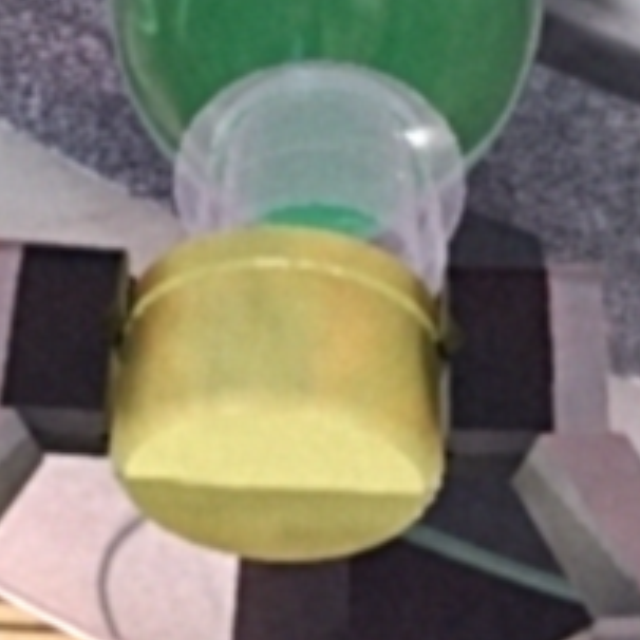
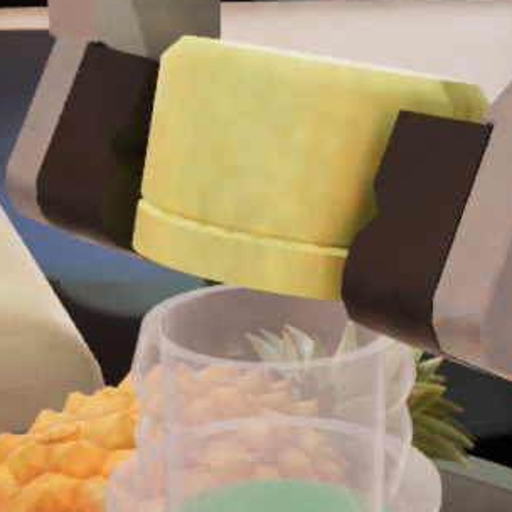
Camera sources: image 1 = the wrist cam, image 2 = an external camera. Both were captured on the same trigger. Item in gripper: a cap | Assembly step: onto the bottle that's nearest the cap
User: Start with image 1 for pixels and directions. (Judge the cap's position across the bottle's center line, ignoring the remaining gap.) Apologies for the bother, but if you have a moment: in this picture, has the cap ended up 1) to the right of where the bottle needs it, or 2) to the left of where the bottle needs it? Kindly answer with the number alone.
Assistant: 2

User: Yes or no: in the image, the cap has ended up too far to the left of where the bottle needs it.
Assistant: Yes

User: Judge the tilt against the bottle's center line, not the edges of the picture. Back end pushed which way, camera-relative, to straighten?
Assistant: Toward the camera.

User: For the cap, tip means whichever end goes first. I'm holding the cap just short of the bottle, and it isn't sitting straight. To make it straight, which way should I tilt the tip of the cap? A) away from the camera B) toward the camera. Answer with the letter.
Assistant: A
